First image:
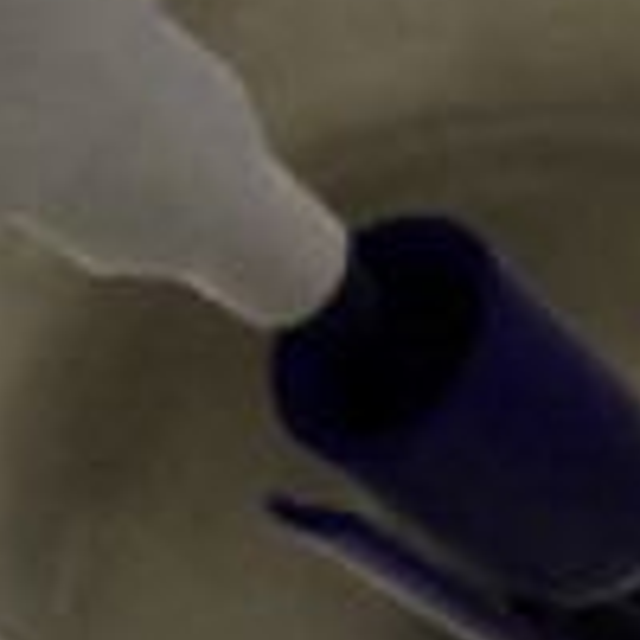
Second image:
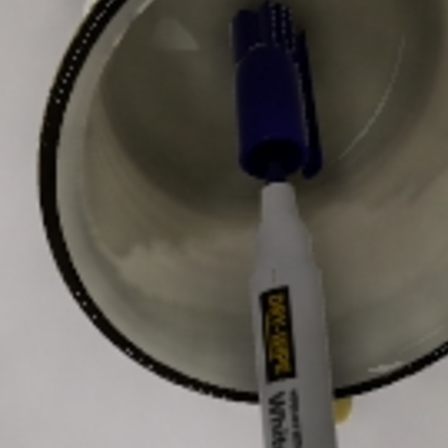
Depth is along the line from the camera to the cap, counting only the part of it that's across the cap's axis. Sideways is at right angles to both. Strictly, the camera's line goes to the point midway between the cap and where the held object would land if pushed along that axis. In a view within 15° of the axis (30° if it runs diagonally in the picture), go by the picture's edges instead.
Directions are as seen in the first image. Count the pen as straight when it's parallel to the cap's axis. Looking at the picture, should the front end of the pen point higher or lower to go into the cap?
lower
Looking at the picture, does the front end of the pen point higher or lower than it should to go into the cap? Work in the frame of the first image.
higher
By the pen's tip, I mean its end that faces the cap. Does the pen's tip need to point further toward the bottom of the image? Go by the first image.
Yes
